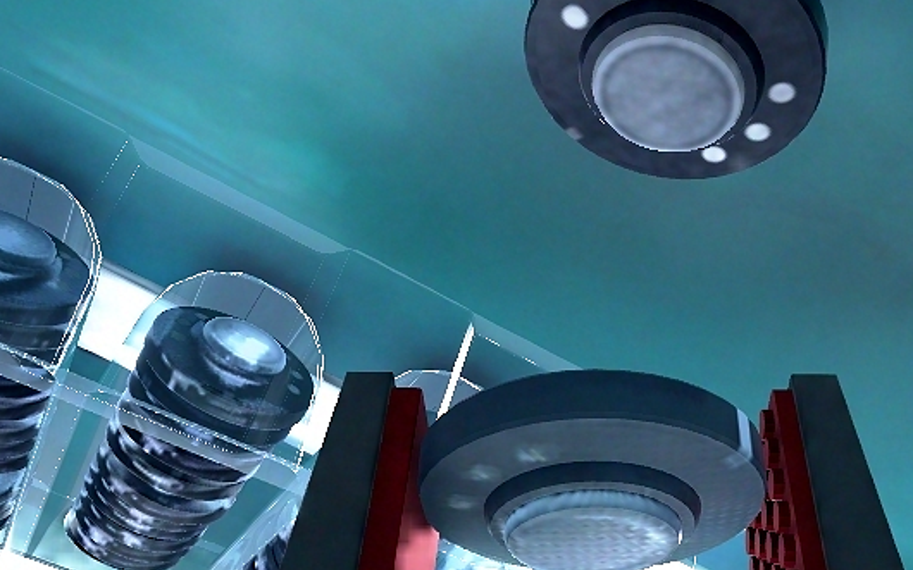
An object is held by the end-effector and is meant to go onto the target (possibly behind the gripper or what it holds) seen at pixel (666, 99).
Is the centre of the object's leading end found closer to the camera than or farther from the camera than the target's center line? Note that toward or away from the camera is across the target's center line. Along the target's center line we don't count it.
Farther
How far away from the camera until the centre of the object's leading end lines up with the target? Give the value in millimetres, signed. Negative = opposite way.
-12.8
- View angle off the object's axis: 62°
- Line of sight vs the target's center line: 42°
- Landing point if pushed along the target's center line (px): (652, 175)
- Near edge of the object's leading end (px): (610, 366)
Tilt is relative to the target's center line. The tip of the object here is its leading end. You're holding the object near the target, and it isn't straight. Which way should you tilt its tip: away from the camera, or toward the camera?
toward
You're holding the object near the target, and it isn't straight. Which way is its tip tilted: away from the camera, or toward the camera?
away
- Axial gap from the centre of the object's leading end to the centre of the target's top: 42.0 mm
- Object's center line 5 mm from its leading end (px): (592, 504)
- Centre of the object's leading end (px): (591, 461)
